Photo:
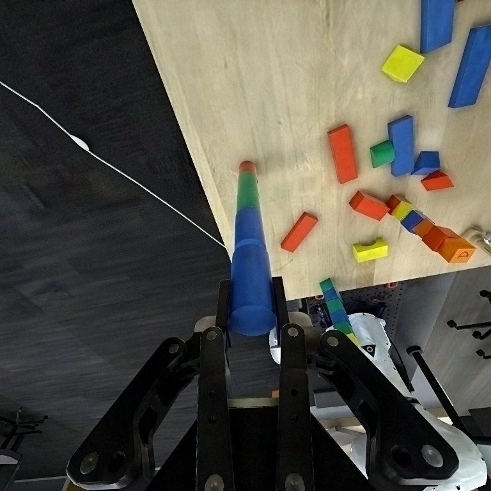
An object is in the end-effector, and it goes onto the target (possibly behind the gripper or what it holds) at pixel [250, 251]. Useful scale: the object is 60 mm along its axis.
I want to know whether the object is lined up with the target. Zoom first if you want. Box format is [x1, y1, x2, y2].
[160, 180, 330, 350]
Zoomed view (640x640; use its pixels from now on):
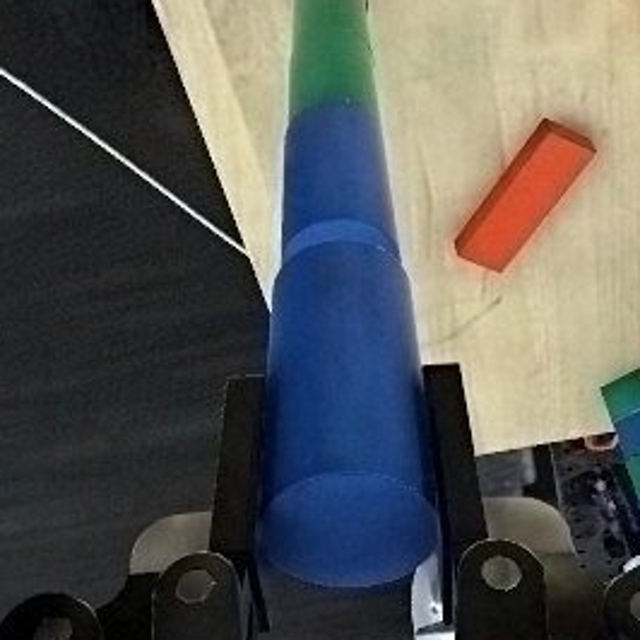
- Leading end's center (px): (341,294)
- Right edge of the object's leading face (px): (411,290)
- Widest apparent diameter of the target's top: 122 px
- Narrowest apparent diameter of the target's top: 95 px
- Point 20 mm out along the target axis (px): (344,325)
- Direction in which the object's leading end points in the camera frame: [-0.01, -0.59, 0.80]
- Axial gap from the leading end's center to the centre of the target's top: 24.7 mm
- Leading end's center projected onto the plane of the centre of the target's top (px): (337,225)
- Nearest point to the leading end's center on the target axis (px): (345,339)

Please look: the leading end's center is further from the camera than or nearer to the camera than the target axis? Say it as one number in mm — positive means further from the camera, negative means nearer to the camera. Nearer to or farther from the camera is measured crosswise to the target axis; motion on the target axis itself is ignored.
-13.2

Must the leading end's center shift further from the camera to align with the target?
Yes

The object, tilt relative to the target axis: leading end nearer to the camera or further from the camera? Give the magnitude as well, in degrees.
1° further

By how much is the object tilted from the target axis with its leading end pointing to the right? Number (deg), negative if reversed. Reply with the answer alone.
+1
